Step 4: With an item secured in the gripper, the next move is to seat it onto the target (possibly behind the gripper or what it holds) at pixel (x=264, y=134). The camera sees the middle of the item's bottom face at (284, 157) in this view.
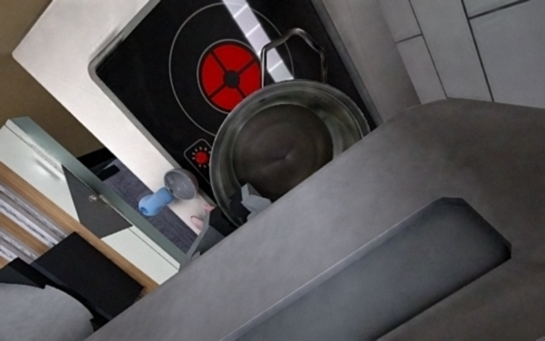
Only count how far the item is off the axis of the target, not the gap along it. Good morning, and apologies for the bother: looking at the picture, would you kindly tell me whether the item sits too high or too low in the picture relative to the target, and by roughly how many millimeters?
Too low, by 3.9 mm

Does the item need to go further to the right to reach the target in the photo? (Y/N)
N

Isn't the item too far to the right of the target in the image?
Yes

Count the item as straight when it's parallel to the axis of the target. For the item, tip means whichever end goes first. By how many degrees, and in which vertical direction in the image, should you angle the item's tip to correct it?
3.9° up

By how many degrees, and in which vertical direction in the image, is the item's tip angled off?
3.9° down

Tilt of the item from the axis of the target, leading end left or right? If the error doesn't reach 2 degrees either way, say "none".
Left

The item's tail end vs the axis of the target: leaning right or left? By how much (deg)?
13.6 degrees right

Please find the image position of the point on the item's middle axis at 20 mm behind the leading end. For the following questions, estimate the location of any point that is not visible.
(292, 166)

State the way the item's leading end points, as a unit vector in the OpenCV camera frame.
[-0.20, -0.32, 0.93]

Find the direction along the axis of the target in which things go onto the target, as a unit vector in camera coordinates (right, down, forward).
[0.04, -0.39, 0.92]

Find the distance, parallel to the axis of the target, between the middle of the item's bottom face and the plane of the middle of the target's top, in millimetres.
Can't tell exactly when looking along the axis: about 37 to 59 mm. A look from the side would help.

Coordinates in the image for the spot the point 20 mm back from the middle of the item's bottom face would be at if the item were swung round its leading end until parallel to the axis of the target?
(285, 168)

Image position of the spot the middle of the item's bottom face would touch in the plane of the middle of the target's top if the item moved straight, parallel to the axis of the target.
(283, 138)

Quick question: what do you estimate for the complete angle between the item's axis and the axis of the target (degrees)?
14.2
